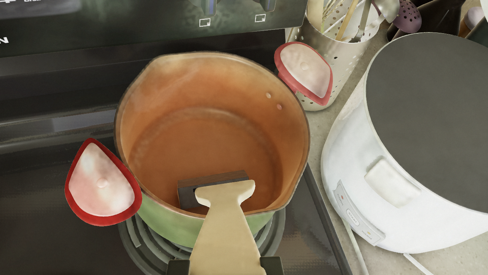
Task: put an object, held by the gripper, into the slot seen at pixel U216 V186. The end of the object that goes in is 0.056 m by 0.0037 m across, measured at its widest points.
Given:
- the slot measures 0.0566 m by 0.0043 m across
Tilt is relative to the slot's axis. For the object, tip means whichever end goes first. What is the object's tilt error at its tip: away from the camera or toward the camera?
The tip is off by 10° away from the camera.
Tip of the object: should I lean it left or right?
Left.
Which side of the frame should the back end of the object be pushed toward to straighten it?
Right
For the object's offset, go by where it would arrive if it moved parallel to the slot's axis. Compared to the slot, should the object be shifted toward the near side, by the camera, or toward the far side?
Toward the far side, 24.7 mm.
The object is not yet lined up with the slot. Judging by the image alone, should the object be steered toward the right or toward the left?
Toward the left
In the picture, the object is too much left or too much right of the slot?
Too much right
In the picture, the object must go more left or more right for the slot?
More left
